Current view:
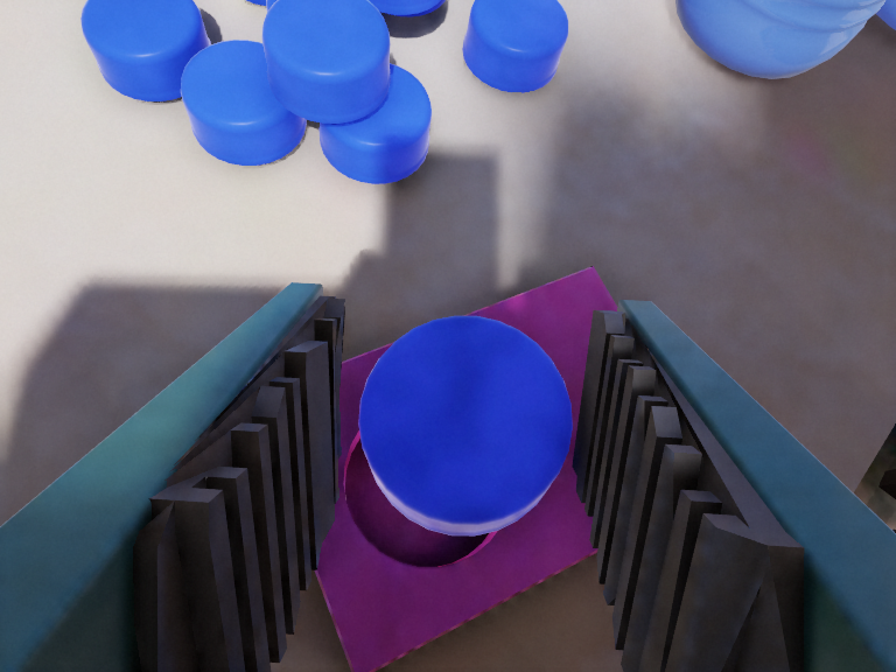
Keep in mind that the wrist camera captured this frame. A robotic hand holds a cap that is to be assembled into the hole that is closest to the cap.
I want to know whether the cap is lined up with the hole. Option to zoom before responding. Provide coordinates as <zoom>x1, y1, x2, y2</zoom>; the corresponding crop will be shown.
<zoom>280, 280, 640, 640</zoom>
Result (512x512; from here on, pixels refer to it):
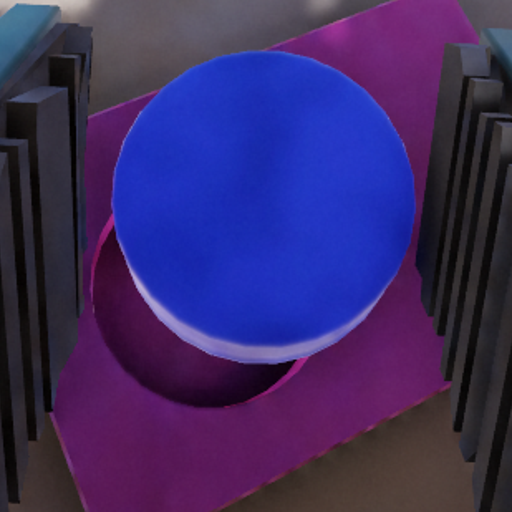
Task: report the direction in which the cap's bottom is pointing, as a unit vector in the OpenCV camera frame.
[0.00, 0.39, 0.92]
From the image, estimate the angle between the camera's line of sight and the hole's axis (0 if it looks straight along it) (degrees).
10°
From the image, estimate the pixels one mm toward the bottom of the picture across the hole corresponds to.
7.6
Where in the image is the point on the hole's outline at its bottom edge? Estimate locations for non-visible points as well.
(211, 408)
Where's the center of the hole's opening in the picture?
(213, 278)
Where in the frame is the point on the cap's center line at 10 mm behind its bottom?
(263, 194)
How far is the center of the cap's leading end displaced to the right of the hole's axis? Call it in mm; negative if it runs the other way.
2
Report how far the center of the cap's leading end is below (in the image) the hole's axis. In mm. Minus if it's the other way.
-2
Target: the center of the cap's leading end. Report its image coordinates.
(260, 219)
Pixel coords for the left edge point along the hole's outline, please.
(90, 276)
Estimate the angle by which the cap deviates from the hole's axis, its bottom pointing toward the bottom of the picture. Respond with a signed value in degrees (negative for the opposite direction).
1
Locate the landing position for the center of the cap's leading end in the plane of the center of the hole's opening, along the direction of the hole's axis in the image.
(229, 262)
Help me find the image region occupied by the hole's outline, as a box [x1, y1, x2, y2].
[90, 162, 330, 407]
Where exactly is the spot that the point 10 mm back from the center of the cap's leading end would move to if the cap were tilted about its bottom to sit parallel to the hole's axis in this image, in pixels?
(276, 196)
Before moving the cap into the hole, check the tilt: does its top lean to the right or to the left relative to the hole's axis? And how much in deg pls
Left, 7°
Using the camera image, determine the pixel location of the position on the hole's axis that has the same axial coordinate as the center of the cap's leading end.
(239, 239)
